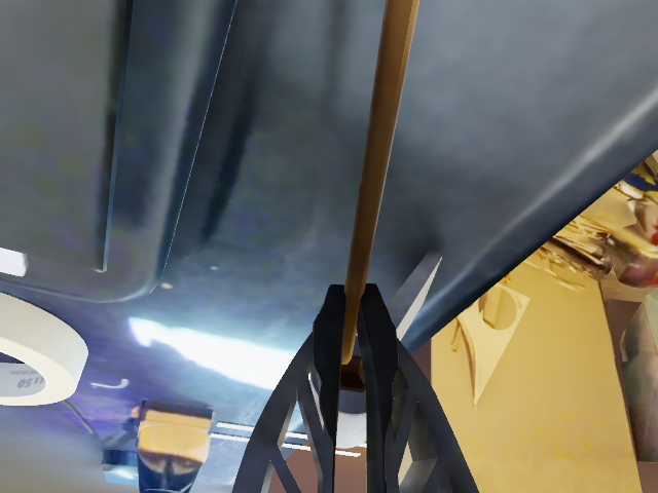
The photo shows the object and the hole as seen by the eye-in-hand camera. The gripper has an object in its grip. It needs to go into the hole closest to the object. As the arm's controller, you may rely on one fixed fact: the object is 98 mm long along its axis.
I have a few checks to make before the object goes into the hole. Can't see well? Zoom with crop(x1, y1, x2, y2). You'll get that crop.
crop(290, 280, 420, 410)
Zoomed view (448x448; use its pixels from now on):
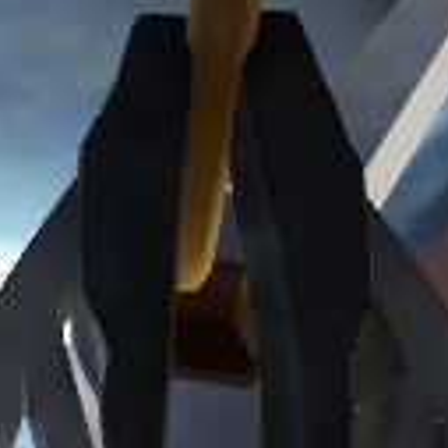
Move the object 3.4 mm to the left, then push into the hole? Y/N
No. That move goes the wrong way. Swing the object's back end 7 degrees toward the viewer, pivoting on its leading end. Shift the object 3.4 mm to the right. Then push it straight in.
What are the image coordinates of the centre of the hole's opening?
(213, 319)
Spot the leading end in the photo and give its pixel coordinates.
(182, 267)
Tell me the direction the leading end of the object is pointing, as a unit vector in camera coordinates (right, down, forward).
[-0.07, 0.69, 0.72]
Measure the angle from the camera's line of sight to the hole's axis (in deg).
23
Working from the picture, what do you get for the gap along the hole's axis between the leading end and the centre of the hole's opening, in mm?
8.0
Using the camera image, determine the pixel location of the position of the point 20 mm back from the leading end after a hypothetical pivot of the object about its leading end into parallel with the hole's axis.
(203, 153)
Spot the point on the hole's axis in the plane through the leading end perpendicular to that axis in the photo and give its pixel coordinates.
(221, 281)
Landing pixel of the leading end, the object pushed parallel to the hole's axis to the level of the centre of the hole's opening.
(175, 306)
